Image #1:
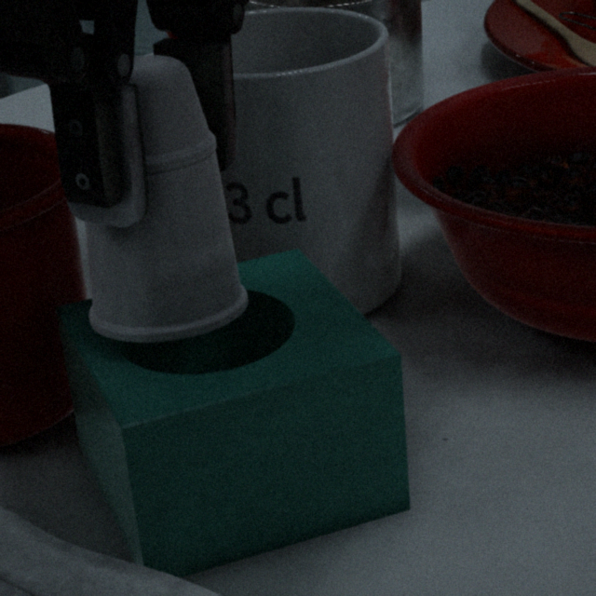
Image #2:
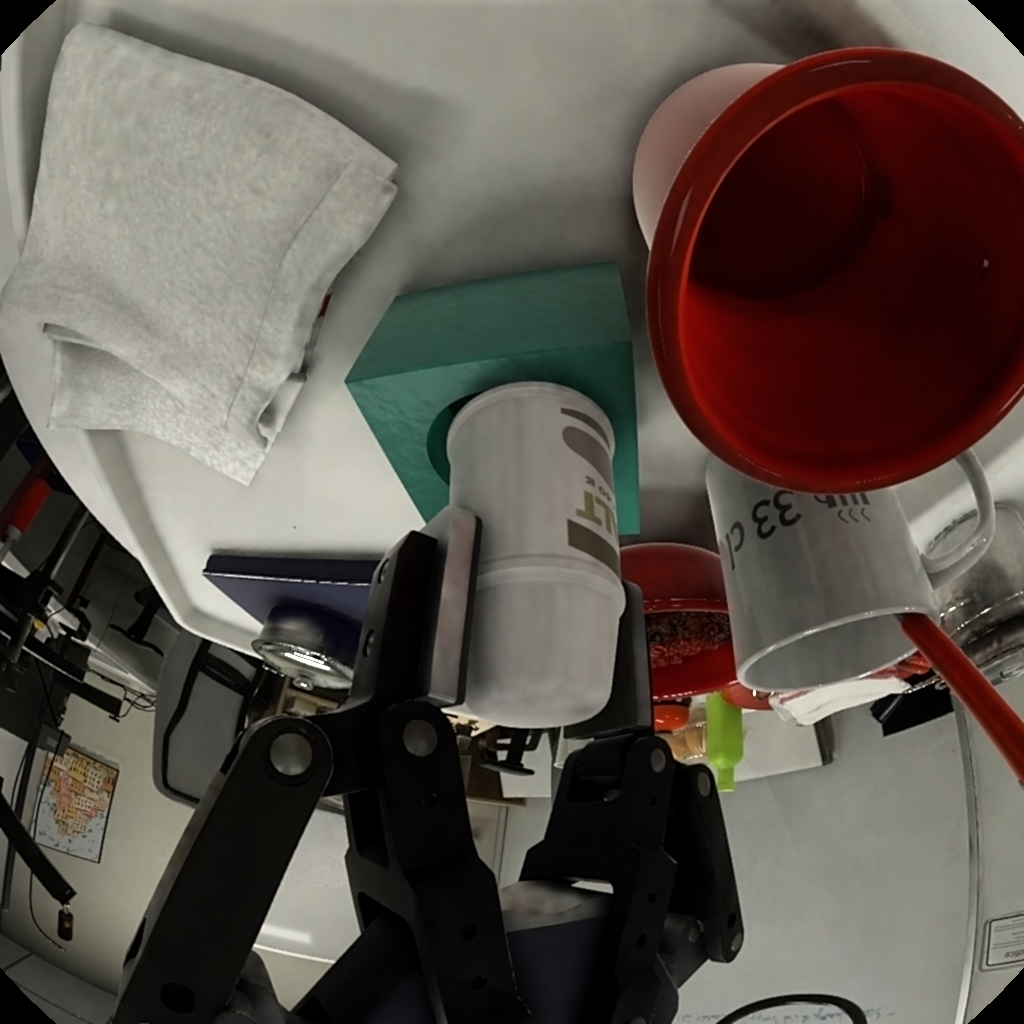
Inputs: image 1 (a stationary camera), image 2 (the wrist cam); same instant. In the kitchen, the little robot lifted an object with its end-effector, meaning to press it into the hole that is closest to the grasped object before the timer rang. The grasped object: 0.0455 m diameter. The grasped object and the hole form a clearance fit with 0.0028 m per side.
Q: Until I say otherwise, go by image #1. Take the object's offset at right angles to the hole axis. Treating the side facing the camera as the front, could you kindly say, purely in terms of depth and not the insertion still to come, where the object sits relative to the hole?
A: Behind it
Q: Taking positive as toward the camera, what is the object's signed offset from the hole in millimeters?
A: -6 mm
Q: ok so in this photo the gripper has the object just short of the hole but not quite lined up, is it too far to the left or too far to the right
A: too far to the left
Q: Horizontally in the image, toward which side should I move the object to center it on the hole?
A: The right.
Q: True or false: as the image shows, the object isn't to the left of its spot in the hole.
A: False
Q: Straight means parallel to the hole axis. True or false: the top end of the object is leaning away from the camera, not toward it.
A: True
